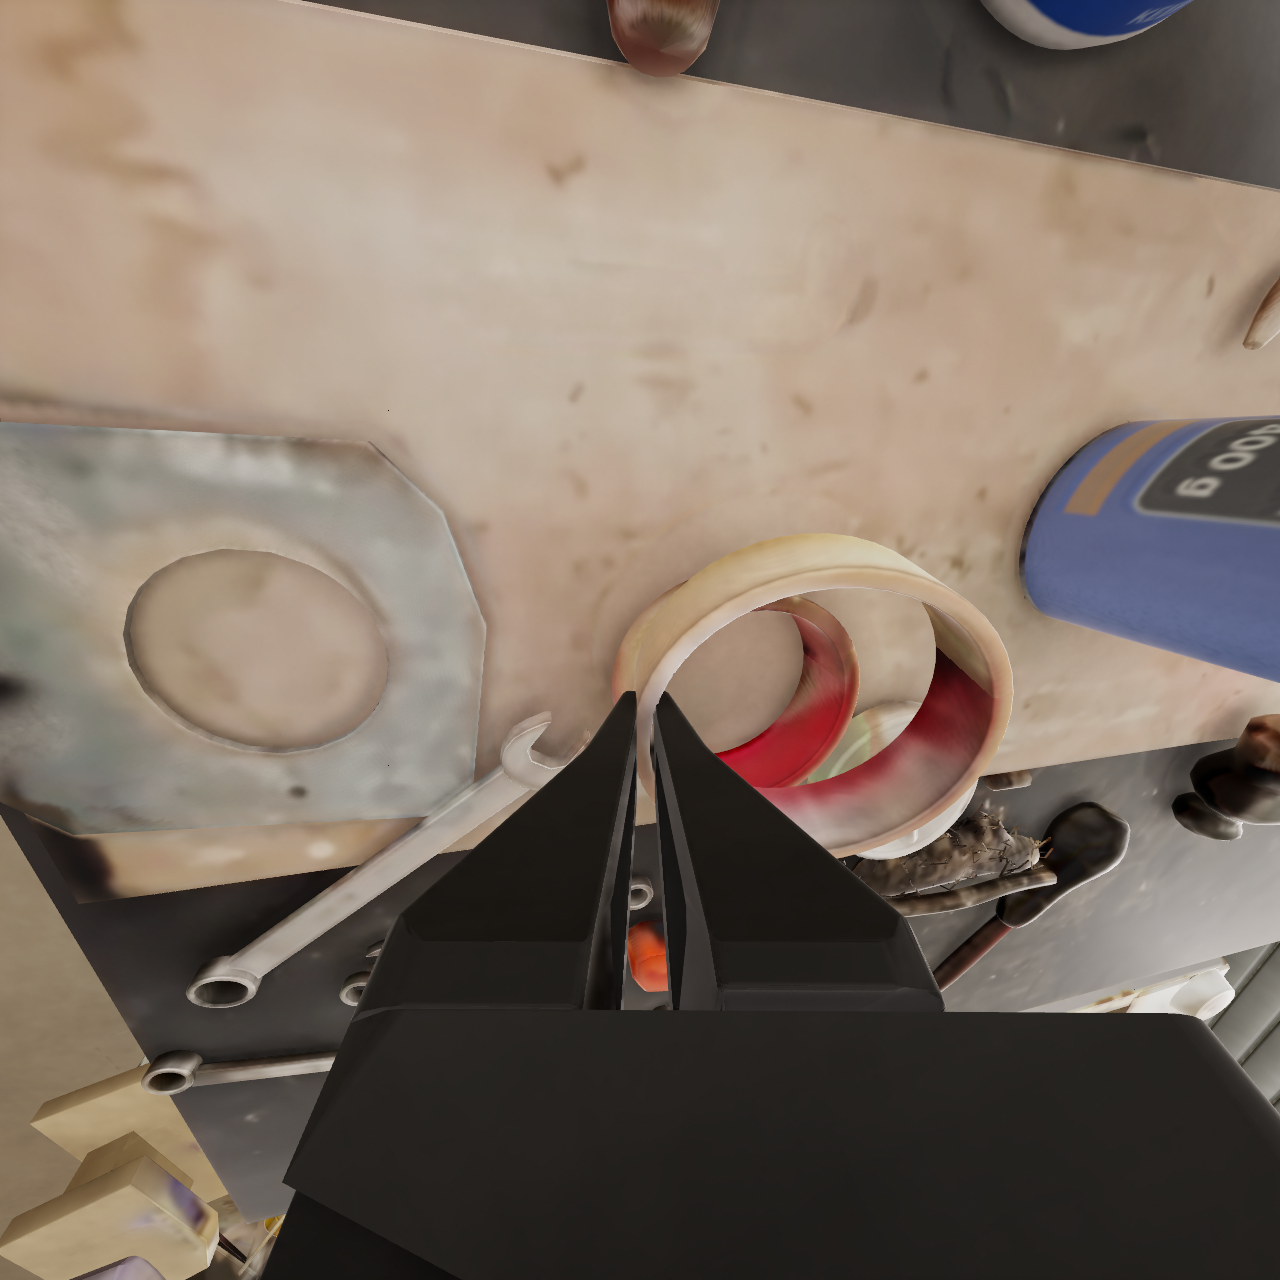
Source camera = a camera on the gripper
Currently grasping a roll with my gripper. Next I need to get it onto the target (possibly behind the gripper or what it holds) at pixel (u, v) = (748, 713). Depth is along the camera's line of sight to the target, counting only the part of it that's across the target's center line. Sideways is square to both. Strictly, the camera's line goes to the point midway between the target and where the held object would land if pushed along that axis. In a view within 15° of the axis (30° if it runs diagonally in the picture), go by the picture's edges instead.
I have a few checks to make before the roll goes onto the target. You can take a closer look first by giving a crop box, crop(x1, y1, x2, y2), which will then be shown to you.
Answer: crop(400, 320, 950, 870)
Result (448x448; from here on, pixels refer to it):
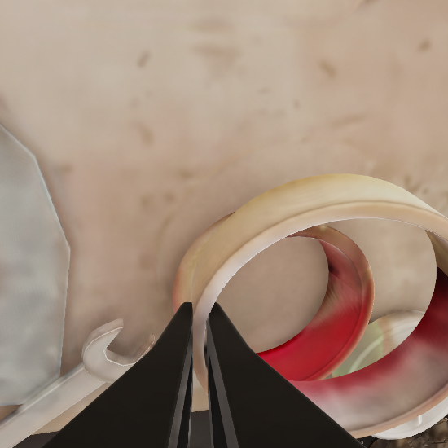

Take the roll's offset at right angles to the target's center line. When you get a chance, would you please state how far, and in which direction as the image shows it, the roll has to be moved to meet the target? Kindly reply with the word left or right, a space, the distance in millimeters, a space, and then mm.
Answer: left 14.0 mm

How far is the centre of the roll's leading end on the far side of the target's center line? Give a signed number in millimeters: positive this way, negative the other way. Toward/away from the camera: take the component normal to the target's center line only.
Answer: -11.6

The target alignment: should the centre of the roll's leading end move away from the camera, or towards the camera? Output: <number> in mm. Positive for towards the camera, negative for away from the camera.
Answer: -11.6

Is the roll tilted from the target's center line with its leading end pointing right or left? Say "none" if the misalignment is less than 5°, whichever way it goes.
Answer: Right
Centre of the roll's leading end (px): x=317, y=297
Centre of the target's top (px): x=284, y=320
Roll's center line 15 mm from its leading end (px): x=330, y=326
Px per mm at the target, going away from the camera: 2.0
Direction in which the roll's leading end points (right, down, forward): [0.01, -0.48, 0.88]
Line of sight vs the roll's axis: 38°
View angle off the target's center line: 40°
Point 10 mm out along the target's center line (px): x=295, y=334
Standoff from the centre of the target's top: 16.2 mm
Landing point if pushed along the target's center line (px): x=295, y=277
